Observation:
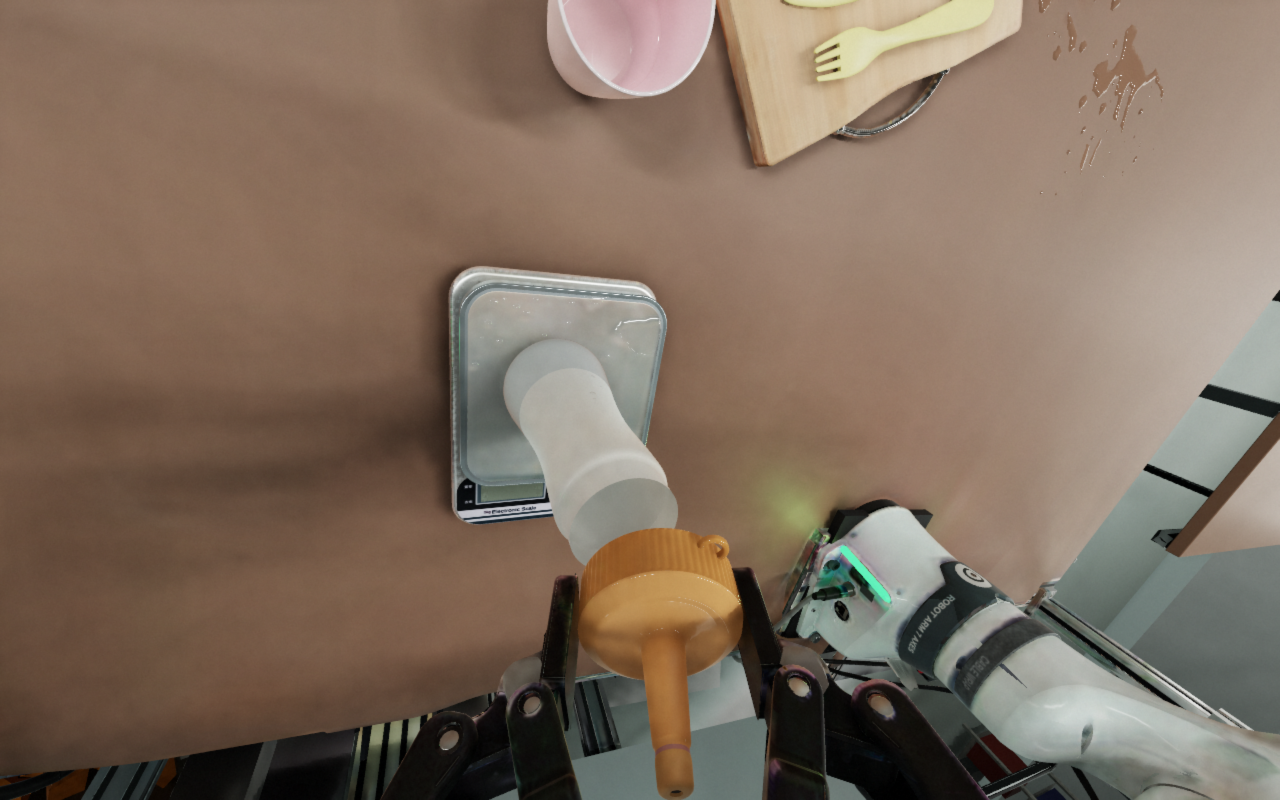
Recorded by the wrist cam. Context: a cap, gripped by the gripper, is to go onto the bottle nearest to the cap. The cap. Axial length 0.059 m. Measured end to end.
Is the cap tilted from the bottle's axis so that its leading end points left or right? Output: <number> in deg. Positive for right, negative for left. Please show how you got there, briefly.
Leading end at (657, 584)
50 mm back along its center line: (672, 748)
If it were straight, that would be at (731, 732)
The difference has a component of 60.5 px left
At about 4.03 px/mm, that's 60.5 / 4.03 = 15.0 mm
Its tail end leans asin(15.0 / 50) = 17° that way, so its leading end points right
So: 17

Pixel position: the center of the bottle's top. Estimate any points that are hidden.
(615, 506)

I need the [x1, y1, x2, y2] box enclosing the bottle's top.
[558, 457, 667, 551]

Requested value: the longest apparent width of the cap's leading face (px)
151 px

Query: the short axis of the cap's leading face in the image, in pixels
106 px

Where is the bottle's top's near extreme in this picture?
(594, 465)

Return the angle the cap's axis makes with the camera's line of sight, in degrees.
50°

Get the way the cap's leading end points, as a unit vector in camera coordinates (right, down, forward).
[-0.04, -0.46, 0.89]

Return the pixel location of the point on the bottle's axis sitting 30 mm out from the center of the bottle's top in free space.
(639, 555)

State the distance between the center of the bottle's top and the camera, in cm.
20.1 cm

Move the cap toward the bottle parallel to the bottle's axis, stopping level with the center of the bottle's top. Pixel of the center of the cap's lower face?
(617, 505)

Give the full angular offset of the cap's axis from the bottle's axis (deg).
18°
